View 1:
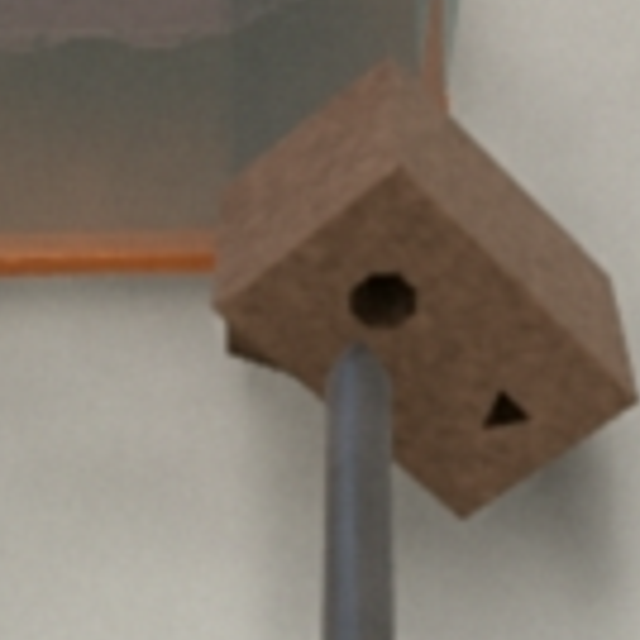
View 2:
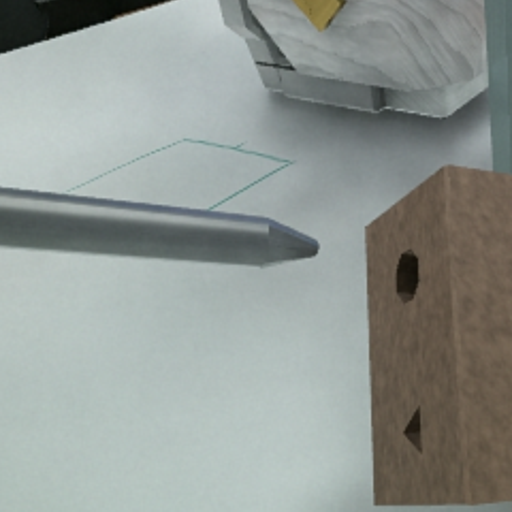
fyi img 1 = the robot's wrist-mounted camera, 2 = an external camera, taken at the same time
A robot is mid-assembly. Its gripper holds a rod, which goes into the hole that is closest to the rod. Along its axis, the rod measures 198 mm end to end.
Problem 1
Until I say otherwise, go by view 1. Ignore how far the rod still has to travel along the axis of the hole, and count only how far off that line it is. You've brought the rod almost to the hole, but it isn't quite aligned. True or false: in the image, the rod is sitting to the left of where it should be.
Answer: True
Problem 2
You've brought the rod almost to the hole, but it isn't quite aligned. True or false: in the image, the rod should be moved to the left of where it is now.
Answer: False
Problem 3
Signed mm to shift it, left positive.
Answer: -2.8 mm
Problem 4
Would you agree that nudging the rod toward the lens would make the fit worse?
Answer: Yes
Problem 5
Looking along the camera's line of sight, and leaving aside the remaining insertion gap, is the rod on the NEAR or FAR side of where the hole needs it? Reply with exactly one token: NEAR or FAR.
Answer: NEAR
